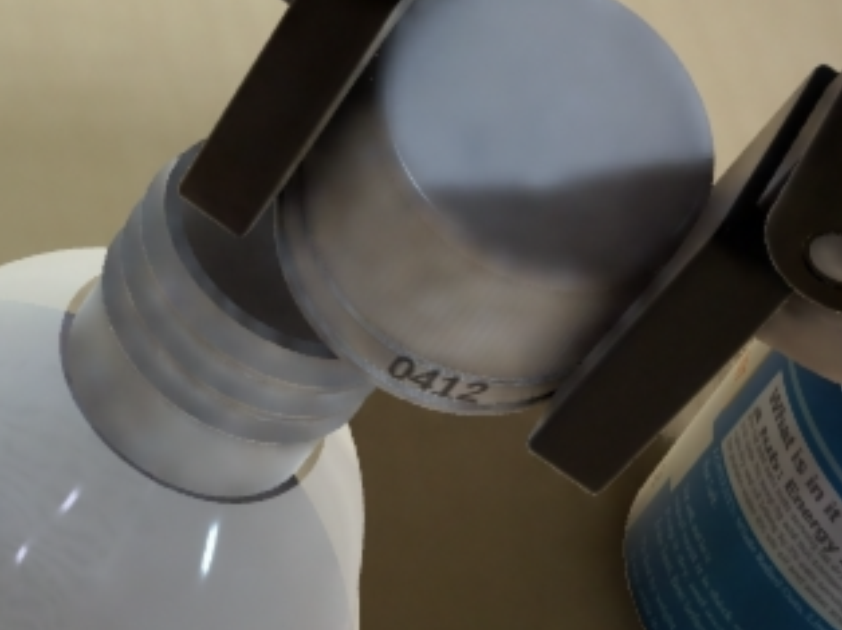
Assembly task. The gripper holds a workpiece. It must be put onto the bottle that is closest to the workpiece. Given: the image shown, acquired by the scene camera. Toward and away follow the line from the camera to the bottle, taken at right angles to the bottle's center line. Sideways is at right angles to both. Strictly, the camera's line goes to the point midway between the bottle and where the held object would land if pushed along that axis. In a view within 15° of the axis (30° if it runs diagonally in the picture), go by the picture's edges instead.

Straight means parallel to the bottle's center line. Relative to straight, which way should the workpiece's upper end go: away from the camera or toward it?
Its upper end should go away from the camera.
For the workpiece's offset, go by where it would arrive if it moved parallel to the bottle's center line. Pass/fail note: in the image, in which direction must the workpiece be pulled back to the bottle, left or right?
Left
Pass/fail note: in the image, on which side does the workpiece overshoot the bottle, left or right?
Right
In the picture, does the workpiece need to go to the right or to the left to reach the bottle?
It needs to go to the left.
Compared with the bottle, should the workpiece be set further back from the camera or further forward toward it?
Further forward
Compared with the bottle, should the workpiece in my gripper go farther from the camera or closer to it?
It should go closer to the camera.
